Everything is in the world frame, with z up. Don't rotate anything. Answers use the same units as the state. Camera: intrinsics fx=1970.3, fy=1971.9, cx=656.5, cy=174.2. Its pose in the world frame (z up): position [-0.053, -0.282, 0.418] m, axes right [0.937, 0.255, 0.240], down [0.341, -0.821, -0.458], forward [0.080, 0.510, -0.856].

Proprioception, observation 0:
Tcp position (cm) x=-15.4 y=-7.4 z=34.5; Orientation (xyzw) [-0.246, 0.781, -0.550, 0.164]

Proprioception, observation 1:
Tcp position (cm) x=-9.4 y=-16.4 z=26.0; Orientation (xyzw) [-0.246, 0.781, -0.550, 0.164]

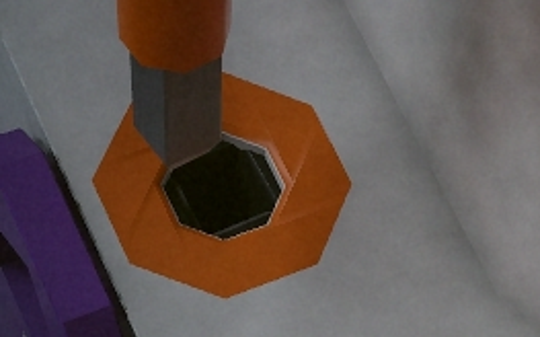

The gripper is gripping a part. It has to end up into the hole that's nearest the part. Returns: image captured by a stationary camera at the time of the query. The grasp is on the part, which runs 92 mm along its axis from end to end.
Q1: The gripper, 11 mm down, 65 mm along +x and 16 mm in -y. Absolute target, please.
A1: x=-2.9 y=-18.0 z=24.9

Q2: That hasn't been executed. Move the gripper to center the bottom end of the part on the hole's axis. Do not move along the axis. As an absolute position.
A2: x=-8.9 y=-15.8 z=26.0

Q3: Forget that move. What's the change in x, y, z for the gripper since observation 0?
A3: x=6.0 y=-9.0 z=-8.5
